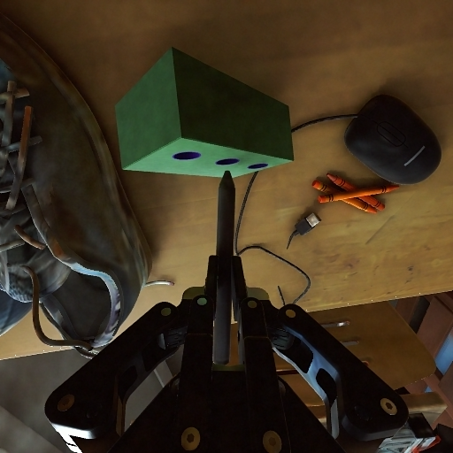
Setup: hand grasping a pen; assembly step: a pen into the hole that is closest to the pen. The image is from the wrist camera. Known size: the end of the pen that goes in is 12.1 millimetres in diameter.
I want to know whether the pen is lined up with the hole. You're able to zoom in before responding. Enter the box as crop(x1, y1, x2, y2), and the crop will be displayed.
crop(190, 140, 300, 250)
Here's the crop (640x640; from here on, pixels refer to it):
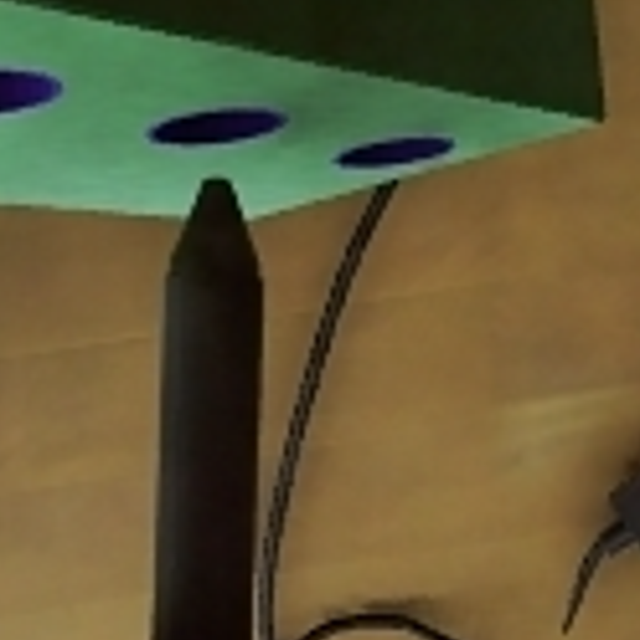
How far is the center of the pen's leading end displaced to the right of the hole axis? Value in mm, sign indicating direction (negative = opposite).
-1
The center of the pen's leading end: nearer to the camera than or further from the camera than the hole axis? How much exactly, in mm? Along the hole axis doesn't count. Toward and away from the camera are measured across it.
Can't tell exactly from this view: probably between 4 mm nearer and 7 mm further. I'd look again from closer, or from another side.
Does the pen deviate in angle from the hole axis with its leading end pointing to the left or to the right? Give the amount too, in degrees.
Right, 8°
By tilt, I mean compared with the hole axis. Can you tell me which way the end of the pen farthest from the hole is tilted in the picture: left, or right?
Left
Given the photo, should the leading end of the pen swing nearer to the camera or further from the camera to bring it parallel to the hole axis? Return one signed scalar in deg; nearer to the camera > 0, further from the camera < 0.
1
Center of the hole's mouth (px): (216, 128)
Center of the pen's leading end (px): (217, 176)
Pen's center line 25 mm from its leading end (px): (210, 385)
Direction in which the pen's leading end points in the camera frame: [0.03, -1.00, -0.01]
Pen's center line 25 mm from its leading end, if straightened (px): (239, 384)
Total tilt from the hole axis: 8°
